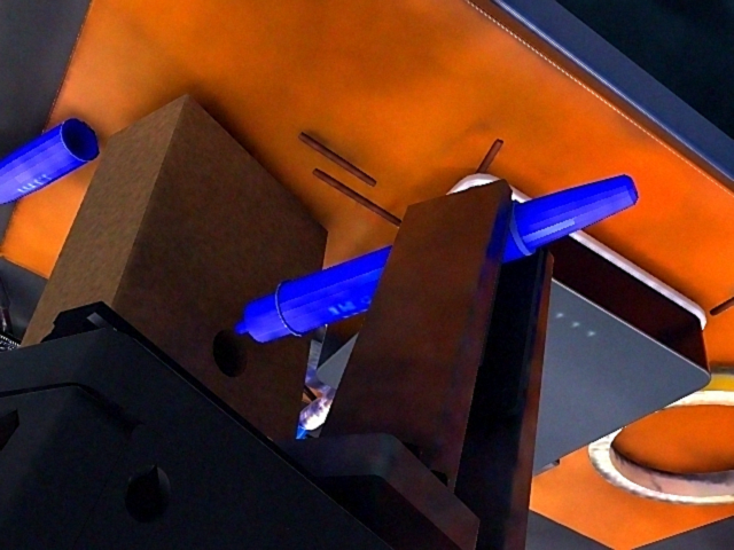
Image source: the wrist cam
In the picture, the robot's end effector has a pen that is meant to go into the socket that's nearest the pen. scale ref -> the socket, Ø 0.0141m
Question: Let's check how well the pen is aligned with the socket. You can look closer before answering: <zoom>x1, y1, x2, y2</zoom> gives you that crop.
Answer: <zoom>150, 220, 370, 440</zoom>
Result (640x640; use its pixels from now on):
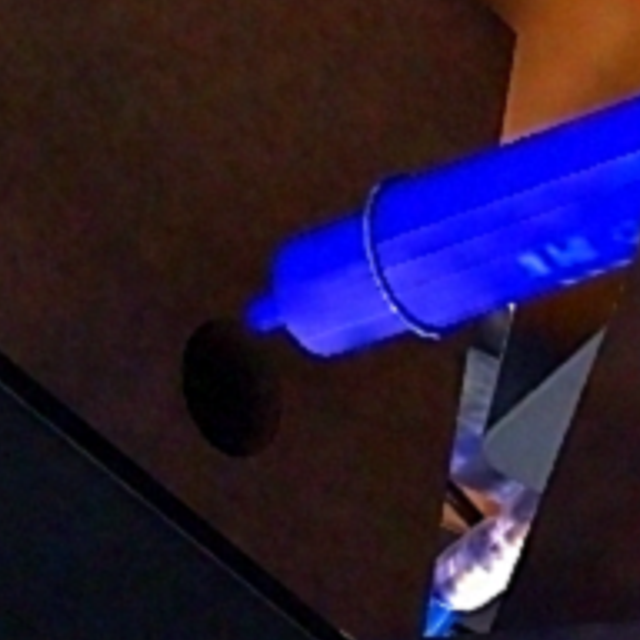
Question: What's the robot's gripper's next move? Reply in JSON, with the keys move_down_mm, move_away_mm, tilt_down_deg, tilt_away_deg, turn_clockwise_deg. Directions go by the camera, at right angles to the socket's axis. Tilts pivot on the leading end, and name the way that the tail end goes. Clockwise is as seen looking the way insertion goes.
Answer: {"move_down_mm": 5.8, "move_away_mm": 3.4, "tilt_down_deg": 1, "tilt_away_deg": -1, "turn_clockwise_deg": 0}
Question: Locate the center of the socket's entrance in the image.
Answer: [233, 387]
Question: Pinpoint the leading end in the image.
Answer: [250, 318]
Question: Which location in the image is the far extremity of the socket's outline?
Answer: [277, 372]
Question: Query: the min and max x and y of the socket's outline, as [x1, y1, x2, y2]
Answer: [182, 318, 281, 457]
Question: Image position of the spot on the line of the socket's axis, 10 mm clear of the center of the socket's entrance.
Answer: [310, 364]
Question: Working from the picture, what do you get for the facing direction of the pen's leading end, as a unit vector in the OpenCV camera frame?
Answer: [-0.83, 0.30, 0.47]
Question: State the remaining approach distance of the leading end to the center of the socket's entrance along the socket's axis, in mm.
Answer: 7.4 mm
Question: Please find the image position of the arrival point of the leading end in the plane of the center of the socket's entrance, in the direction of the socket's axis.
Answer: [193, 336]
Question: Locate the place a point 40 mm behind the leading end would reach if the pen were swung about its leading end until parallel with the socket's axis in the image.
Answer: [596, 208]
